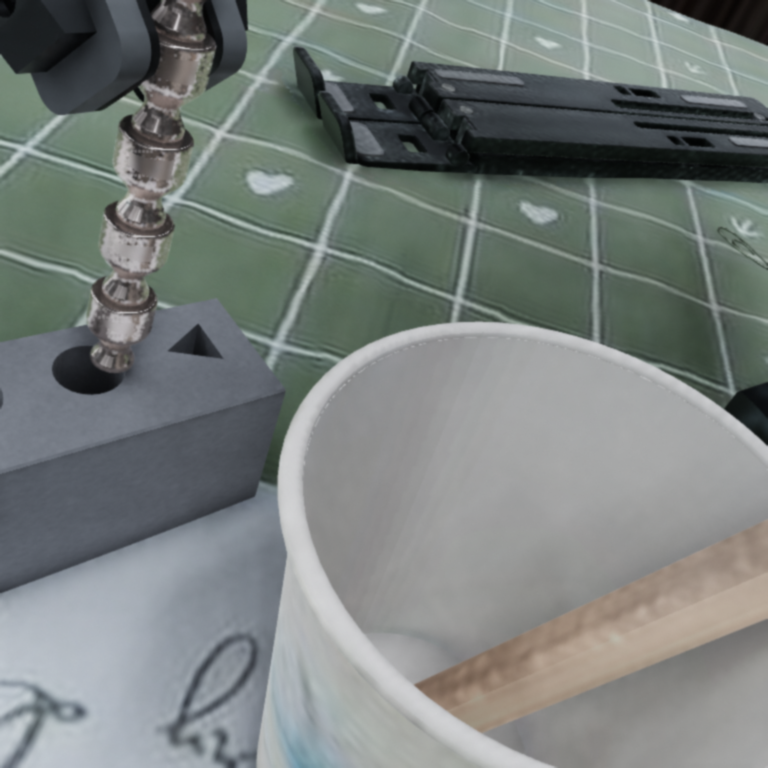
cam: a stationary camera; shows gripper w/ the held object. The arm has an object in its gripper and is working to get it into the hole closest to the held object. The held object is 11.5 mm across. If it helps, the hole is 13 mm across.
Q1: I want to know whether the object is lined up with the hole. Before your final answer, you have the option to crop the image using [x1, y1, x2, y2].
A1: [0, 150, 300, 450]
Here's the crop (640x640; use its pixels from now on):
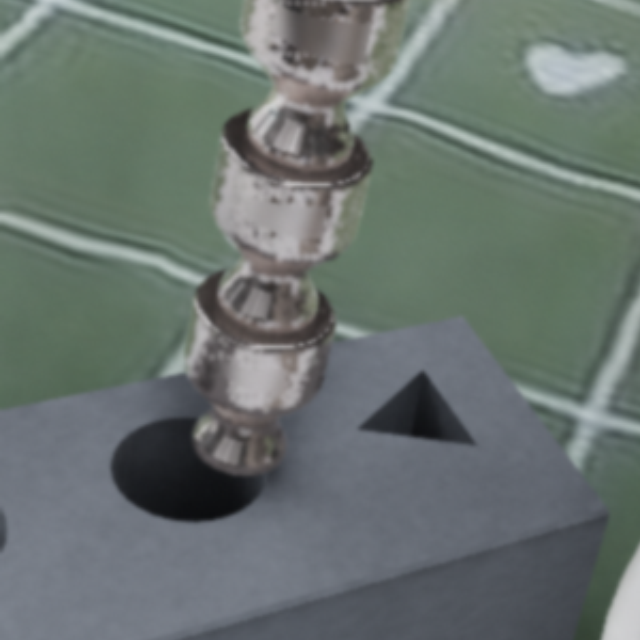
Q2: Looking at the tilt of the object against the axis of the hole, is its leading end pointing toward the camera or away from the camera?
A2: toward
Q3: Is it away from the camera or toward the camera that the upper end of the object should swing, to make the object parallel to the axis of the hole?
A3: toward
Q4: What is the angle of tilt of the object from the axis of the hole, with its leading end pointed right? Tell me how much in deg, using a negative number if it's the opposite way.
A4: -4
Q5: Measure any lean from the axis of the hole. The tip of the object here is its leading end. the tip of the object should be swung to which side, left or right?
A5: right
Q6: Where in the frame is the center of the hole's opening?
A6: (190, 468)
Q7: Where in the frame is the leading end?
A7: (238, 448)
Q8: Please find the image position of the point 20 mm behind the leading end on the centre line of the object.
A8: (275, 264)
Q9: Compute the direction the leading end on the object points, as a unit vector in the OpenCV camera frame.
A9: [-0.34, 0.73, 0.59]
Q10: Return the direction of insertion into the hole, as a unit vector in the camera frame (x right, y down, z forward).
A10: [-0.28, 0.70, 0.66]
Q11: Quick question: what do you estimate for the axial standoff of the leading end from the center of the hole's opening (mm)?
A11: 2
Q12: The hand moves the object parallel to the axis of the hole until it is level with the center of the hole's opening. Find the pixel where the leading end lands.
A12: (236, 468)
